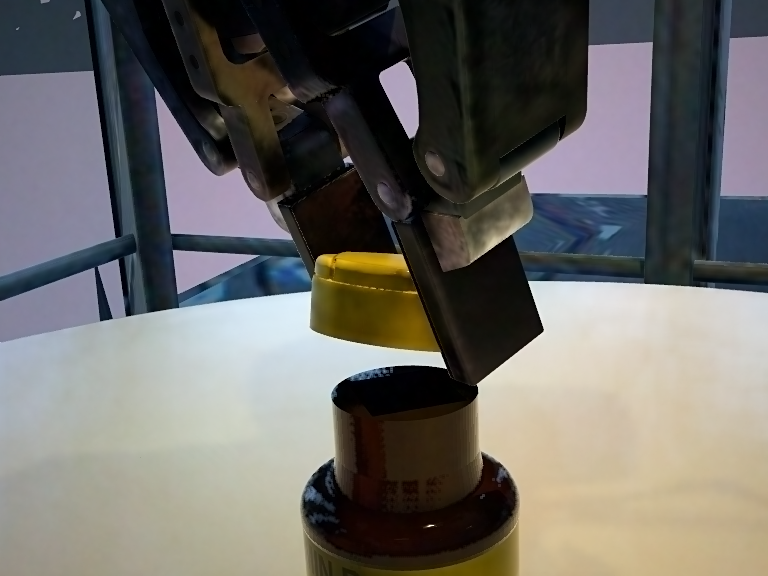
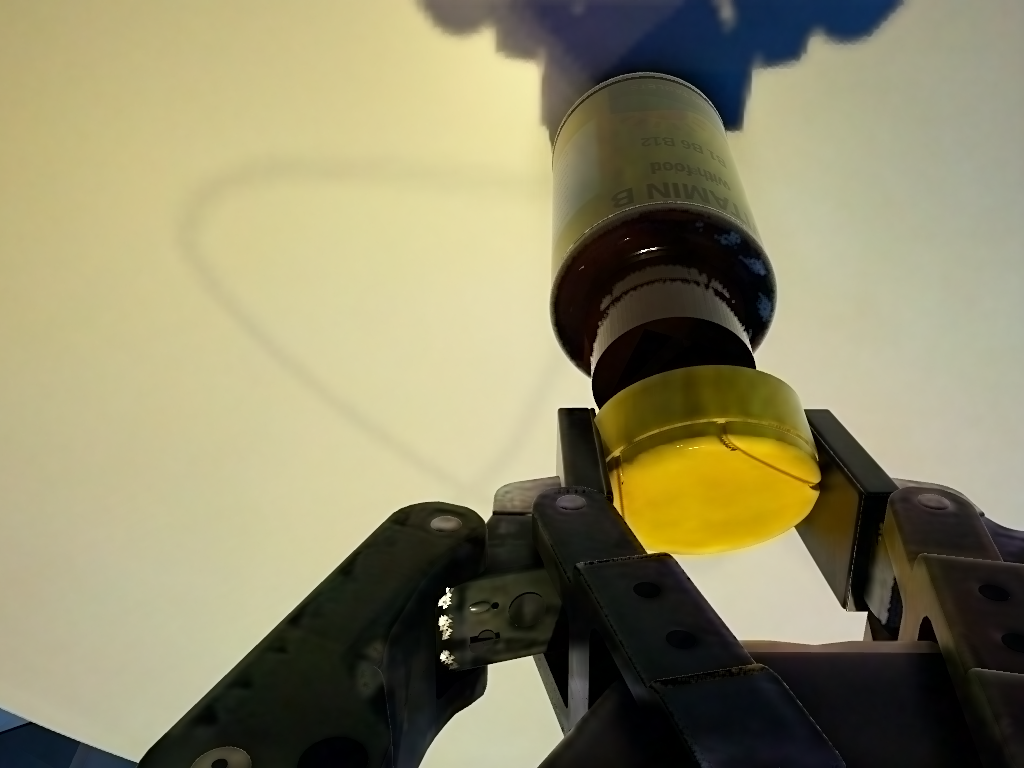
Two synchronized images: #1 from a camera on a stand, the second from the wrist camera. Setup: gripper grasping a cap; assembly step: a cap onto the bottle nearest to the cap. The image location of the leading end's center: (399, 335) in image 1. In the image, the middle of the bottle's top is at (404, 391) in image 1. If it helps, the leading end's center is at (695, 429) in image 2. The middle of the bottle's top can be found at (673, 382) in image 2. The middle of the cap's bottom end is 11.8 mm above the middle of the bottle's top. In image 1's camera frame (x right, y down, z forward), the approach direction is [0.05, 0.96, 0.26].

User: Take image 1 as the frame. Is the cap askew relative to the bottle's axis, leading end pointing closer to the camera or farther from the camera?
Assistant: closer
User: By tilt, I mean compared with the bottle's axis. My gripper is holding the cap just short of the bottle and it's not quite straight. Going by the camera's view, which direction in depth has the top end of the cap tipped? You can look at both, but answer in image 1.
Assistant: Away from the camera
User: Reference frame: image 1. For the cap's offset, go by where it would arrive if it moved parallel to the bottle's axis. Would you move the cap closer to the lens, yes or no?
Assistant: Yes
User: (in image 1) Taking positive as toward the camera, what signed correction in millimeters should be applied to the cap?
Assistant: +3.4 mm
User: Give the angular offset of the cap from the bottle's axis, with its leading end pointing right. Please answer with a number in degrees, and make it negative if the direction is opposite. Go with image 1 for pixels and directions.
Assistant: -9.1
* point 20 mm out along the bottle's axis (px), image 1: (400, 303)
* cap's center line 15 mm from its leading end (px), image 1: (406, 267)
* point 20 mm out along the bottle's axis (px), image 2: (684, 454)
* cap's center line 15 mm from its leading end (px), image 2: (706, 499)
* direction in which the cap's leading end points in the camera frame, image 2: [-0.01, -0.80, 0.60]
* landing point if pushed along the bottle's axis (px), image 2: (688, 388)
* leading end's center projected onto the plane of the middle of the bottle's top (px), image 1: (401, 385)
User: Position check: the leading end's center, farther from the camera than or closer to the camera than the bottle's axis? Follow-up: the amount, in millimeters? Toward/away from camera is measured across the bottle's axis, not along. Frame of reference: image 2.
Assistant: farther, 2.1 mm
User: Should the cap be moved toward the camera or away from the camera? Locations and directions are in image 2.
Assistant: toward the camera
